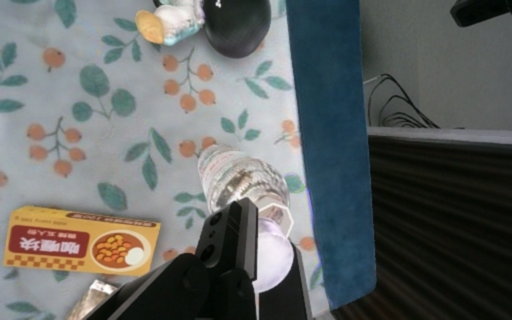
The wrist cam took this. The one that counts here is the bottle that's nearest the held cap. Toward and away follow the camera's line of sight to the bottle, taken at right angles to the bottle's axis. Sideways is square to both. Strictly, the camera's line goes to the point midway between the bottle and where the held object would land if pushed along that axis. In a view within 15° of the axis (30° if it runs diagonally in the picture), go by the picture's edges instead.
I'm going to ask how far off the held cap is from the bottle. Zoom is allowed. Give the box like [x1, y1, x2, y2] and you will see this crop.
[150, 140, 330, 320]
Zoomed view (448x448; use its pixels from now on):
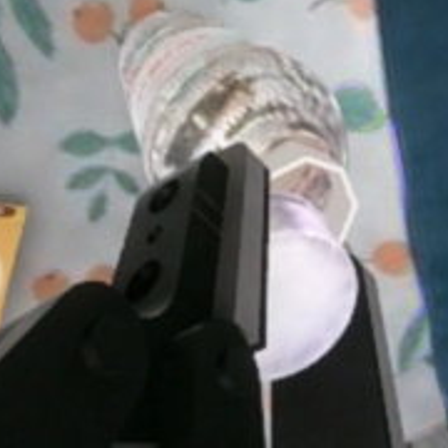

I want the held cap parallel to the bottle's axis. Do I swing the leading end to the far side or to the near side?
far side

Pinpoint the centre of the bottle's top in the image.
(304, 212)

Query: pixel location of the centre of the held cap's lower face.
(256, 263)

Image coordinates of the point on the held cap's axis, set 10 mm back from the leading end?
(273, 297)

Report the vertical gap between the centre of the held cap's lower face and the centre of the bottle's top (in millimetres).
12 mm

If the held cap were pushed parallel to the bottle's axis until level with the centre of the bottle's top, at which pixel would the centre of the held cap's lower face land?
(241, 234)

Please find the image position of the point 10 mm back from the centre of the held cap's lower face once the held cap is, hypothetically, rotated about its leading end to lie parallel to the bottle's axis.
(272, 292)
